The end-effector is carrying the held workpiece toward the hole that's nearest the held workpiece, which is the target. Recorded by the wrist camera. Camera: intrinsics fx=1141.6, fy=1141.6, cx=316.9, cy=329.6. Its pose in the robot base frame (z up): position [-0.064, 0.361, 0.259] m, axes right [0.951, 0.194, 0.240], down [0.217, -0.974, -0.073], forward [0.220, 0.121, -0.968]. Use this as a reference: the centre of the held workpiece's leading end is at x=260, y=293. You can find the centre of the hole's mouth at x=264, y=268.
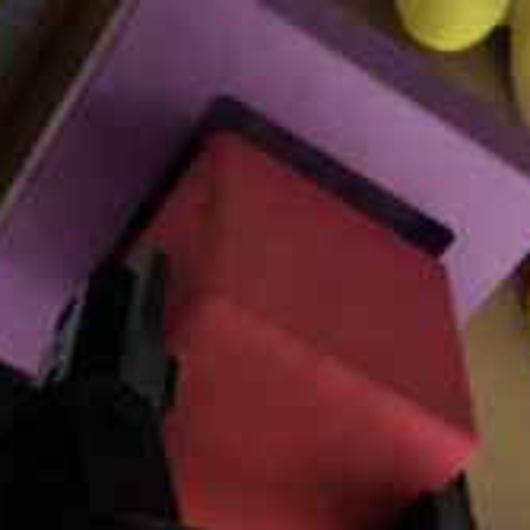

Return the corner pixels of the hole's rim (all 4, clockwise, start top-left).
x=219, y=88, x=459, y=234, x=300, y=416, x=75, y=301
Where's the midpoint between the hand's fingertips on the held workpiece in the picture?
x=266, y=380
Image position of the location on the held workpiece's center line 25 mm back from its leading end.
x=258, y=378
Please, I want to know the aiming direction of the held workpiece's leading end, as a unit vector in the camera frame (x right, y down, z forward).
[-0.02, -0.59, 0.80]
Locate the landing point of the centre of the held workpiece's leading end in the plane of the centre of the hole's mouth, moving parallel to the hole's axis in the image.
x=261, y=285
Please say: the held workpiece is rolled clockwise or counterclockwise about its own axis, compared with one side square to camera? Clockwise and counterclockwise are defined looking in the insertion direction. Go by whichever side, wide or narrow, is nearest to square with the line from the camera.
Clockwise
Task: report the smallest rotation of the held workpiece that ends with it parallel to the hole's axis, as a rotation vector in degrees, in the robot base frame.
[0, 0, 0]
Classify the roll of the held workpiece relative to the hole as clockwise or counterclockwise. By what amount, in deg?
1.1 degrees clockwise
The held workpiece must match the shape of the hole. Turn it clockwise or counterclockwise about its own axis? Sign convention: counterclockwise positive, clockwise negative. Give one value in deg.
1.1
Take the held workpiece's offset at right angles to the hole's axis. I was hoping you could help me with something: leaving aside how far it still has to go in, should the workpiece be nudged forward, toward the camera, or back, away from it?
forward
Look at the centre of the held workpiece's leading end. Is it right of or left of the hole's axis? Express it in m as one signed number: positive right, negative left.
0.000
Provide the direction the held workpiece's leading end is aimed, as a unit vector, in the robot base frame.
[0.02, 0.67, -0.74]
